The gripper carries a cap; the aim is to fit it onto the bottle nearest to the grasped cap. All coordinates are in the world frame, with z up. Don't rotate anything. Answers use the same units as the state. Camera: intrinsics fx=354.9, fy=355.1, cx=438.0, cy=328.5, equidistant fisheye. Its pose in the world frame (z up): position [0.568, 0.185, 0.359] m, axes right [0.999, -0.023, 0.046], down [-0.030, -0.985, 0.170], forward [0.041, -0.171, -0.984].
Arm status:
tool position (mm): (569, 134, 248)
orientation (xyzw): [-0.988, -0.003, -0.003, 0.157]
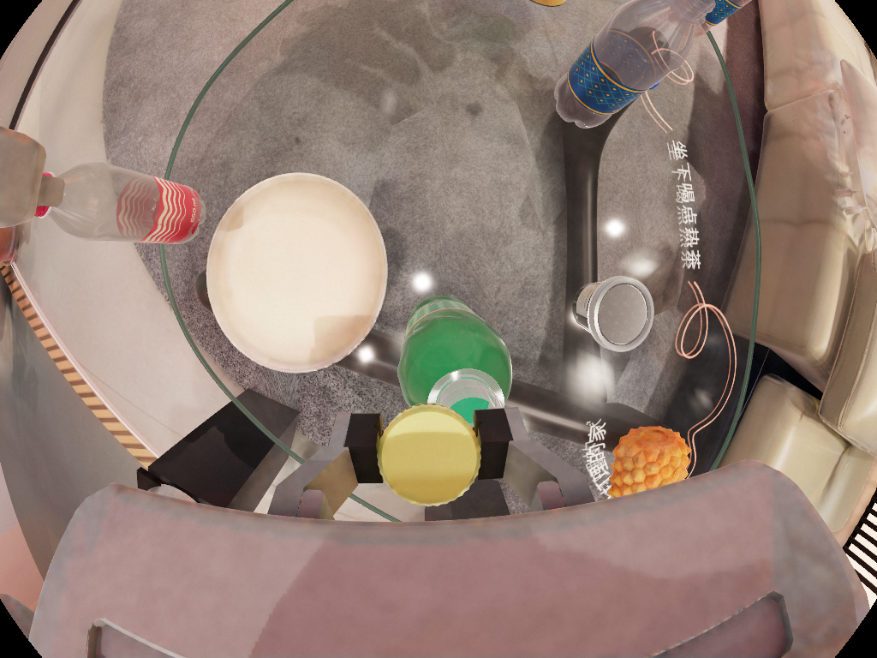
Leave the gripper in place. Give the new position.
(569, 134, 248)
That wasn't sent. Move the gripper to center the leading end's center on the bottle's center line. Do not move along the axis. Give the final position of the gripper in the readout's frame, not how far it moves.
(585, 136, 248)
